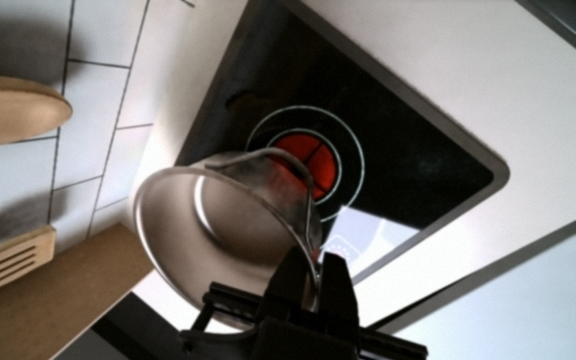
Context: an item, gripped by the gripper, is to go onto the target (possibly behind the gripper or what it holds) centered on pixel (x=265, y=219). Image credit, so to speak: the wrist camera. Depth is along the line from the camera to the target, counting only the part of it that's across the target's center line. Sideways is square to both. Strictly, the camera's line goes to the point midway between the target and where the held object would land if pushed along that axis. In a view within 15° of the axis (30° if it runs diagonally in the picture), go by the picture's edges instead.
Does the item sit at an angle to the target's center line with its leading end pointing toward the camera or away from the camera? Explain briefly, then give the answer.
If it were straight, the item would be seen about 38° from end-on
It's seen about 44° from end-on
Its tail end leans 44 - 38 = 6° away from the camera, so its leading end points toward the camera
Answer: Toward
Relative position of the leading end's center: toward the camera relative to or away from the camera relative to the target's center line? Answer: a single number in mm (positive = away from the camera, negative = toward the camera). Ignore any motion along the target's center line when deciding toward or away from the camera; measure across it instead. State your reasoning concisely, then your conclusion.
Leading end at (253, 216), target at (265, 219)
Gap along the axis ≈ 21.0 mm
Pushed straight on, it lands at (262, 204)
Its miss has a component of 10.7 px toward the camera
Scale that way ≈ 0.94 px/mm
Offset = 10.7 / 0.94 = 11.4 mm
Answer: -11.4
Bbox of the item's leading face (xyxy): [199, 153, 317, 265]
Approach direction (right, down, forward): [0.32, -0.37, 0.87]
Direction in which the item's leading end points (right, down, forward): [0.37, -0.45, 0.81]
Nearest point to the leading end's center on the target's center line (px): (256, 232)
